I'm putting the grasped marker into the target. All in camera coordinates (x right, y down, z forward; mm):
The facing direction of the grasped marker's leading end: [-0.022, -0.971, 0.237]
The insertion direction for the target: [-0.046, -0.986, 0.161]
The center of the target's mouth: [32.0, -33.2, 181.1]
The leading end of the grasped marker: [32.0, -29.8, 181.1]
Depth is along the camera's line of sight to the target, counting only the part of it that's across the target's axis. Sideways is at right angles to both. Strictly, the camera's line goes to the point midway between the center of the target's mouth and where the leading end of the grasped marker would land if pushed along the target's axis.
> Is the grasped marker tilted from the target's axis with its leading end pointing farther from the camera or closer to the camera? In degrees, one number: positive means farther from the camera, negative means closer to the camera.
4.6
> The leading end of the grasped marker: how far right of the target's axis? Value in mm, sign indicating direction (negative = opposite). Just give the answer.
0
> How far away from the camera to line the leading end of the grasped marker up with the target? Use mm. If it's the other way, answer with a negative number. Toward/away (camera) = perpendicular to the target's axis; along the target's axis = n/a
-1
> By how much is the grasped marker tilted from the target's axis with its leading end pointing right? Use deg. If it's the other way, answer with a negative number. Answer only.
0.5
